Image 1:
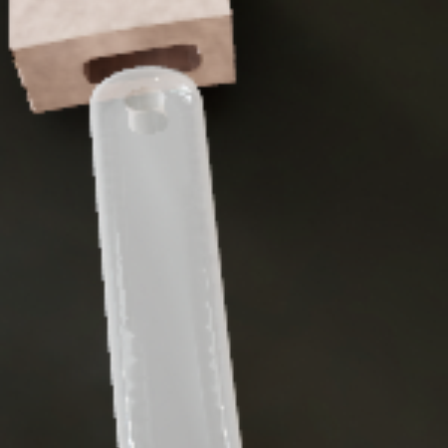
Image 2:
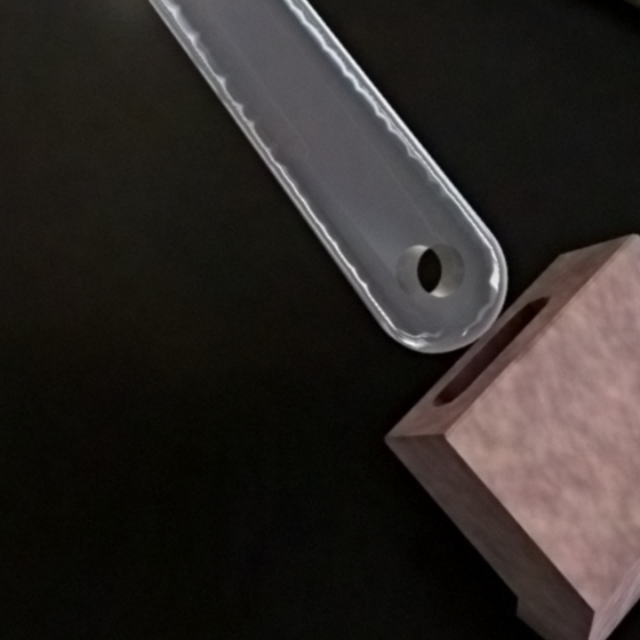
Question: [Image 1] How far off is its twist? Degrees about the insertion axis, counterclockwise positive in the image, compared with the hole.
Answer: -3
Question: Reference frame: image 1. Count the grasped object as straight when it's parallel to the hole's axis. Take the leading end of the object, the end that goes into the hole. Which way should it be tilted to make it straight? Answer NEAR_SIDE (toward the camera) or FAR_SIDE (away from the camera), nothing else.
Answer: NEAR_SIDE
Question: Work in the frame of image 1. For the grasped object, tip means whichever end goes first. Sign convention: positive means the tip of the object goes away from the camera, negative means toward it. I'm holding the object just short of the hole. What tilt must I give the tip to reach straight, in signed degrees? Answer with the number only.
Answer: -9
